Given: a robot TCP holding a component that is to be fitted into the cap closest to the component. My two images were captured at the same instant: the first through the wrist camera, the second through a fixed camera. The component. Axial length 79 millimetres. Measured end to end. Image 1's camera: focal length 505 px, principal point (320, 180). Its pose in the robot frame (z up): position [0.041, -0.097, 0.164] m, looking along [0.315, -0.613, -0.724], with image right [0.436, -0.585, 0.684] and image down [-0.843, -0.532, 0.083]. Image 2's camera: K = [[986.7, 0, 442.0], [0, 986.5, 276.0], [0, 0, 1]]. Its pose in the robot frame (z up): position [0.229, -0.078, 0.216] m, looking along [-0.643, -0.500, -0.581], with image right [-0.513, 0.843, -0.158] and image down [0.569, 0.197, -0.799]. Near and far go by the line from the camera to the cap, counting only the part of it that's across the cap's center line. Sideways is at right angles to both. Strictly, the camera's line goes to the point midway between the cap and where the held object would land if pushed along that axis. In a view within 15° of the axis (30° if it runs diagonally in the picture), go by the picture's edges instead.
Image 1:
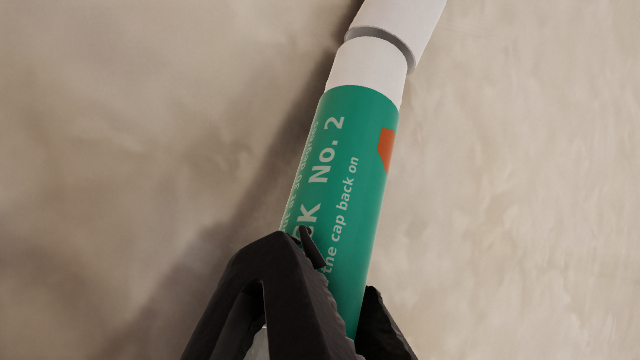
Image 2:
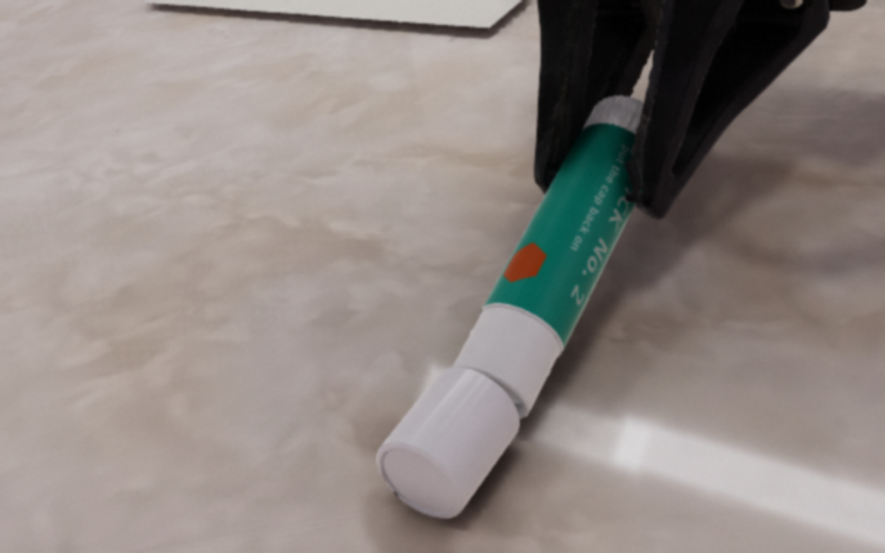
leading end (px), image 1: (371, 63)
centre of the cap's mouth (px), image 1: (379, 53)
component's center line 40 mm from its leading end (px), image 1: (335, 202)
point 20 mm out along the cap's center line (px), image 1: (345, 118)
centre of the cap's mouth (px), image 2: (476, 405)
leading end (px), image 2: (488, 394)
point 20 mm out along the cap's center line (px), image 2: (522, 343)
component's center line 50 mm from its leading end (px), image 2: (583, 212)
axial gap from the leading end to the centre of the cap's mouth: 4 mm
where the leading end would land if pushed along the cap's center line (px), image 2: (479, 406)
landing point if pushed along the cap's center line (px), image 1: (377, 52)
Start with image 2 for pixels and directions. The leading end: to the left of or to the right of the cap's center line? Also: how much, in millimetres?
right, 1 mm
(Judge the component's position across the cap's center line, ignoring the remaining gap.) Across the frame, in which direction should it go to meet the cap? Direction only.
left
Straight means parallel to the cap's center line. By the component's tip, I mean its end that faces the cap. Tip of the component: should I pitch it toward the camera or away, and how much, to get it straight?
Toward, 13°
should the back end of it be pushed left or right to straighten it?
right
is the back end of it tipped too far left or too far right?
left
